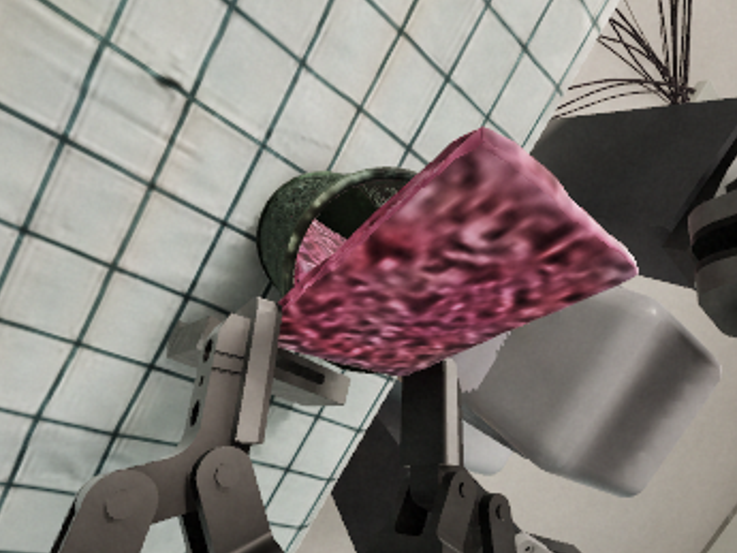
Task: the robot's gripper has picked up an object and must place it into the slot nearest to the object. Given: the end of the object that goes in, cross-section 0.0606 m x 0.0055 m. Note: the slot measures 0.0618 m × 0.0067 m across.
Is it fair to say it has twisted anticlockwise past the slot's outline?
Yes
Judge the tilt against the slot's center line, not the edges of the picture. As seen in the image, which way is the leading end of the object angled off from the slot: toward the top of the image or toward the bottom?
bottom
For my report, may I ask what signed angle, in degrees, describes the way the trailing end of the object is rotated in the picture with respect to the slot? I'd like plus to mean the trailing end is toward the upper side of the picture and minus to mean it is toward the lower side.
+13°
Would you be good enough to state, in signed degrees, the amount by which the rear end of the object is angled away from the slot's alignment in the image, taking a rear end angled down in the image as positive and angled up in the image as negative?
-13°
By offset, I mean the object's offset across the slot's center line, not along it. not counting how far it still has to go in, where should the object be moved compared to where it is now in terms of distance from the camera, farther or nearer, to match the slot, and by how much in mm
farther, 29.7 mm
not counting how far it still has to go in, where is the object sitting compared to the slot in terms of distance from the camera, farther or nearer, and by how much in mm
nearer, 29.7 mm
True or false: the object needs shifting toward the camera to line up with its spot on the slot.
False
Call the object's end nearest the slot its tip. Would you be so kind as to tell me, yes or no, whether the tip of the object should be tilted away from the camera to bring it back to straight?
No
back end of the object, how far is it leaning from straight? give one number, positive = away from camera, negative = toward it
-2°
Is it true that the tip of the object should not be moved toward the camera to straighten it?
No
